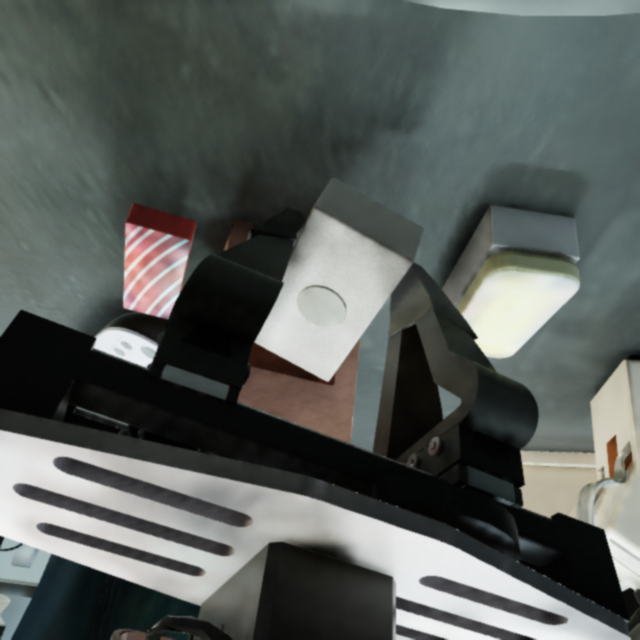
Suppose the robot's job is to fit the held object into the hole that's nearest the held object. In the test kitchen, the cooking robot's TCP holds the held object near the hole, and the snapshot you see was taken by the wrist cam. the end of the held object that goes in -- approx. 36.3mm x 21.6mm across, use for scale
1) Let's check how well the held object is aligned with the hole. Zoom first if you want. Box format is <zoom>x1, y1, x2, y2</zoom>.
<zoom>170, 170, 440, 440</zoom>
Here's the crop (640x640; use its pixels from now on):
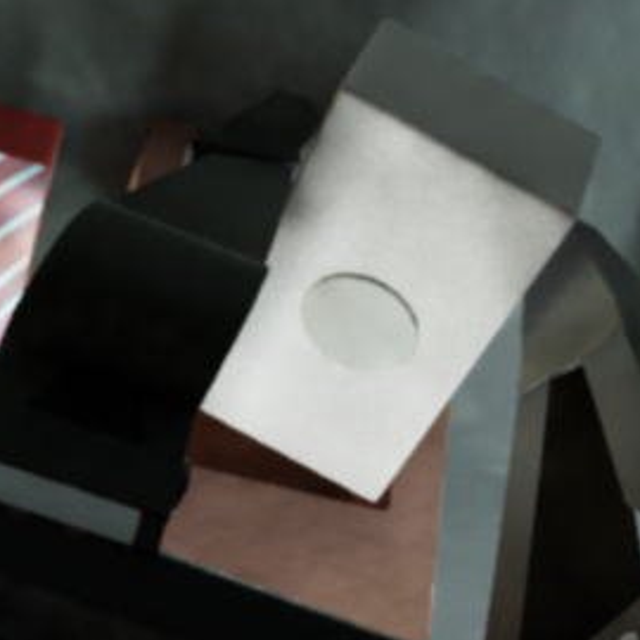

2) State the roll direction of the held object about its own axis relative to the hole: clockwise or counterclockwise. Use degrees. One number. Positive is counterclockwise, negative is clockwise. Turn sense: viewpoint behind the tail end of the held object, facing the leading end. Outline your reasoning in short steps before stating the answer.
Across its leading end, its midline runs from (212, 365) to (392, 462)
Matched to the hole, that would run from (204, 388) to (397, 439)
So it's rolled about 18° clockwise
Answer: -18

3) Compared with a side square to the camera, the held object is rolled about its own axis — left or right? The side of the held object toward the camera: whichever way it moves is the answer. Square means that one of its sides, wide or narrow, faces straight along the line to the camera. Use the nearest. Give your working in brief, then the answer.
Across its leading end, its midline runs from (212, 365) to (392, 462)
Square to the camera, that would run from (214, 362) to (391, 465)
So it's rolled about 2° right
Answer: Right

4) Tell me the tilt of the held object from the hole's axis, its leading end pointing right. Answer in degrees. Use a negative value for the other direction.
-3

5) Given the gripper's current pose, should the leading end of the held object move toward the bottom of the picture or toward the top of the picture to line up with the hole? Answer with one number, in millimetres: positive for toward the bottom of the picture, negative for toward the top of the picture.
-1.7

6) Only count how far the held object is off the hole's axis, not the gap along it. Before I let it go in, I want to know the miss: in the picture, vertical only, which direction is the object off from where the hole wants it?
Down

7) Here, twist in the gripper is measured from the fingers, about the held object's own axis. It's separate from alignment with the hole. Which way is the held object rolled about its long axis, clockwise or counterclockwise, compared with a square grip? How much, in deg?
Clockwise, 12°

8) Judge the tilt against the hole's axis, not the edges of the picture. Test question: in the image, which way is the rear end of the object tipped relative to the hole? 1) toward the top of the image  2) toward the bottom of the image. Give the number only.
1

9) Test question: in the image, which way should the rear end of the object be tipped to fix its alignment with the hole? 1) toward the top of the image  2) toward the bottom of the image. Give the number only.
2
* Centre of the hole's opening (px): (295, 424)
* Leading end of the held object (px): (302, 414)
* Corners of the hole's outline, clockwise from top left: (202, 338), (402, 390), (389, 512), (178, 462)
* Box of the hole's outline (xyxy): [178, 338, 402, 512]
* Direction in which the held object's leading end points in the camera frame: [-0.37, 0.61, 0.70]
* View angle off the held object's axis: 42°
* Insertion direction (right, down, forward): [-0.33, 0.41, 0.85]
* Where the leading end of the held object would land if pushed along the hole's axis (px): (288, 432)
